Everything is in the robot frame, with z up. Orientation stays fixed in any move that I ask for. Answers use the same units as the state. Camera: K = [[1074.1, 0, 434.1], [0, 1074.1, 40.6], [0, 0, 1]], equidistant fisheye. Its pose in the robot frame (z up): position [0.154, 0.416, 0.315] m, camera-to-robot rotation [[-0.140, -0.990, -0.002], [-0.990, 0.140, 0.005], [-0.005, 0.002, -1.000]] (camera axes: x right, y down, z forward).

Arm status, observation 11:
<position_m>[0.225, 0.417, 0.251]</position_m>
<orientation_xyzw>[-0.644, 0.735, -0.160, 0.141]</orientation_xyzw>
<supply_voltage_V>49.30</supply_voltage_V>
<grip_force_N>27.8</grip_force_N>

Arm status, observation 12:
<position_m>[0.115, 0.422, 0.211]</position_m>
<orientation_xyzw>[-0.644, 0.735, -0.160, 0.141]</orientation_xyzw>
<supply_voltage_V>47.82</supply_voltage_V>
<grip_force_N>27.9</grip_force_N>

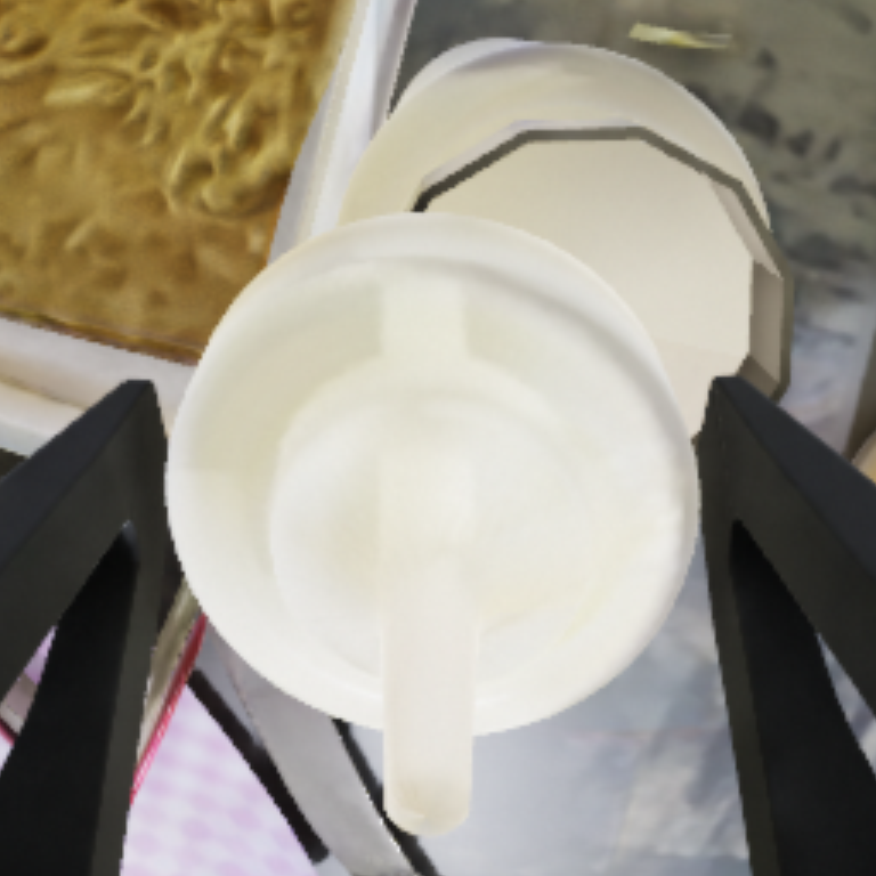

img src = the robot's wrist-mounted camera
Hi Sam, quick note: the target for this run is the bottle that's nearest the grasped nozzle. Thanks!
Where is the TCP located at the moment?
[0.115, 0.422, 0.211]

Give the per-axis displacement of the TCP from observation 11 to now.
[-0.110, 0.005, -0.040]

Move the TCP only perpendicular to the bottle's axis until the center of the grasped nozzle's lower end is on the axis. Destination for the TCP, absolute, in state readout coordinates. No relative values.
[0.124, 0.404, 0.211]
